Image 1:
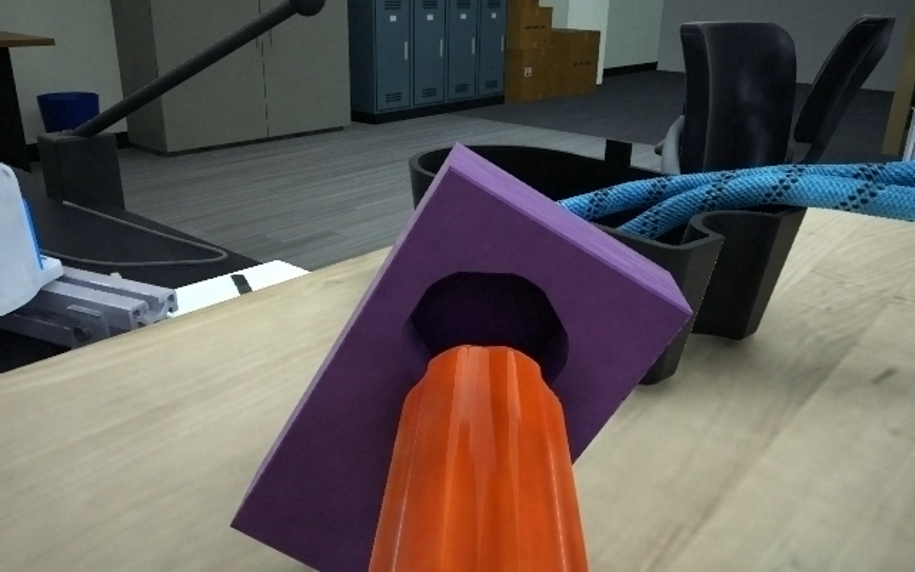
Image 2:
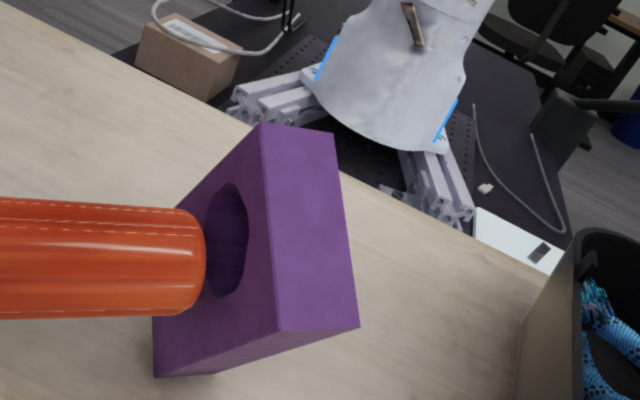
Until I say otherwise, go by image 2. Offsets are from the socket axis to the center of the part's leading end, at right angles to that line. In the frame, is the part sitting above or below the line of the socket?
Below
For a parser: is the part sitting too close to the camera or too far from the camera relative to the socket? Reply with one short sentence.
It is too far from the camera.
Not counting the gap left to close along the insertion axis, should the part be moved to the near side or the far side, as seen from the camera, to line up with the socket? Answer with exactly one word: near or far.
near
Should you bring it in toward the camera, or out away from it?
In toward the camera
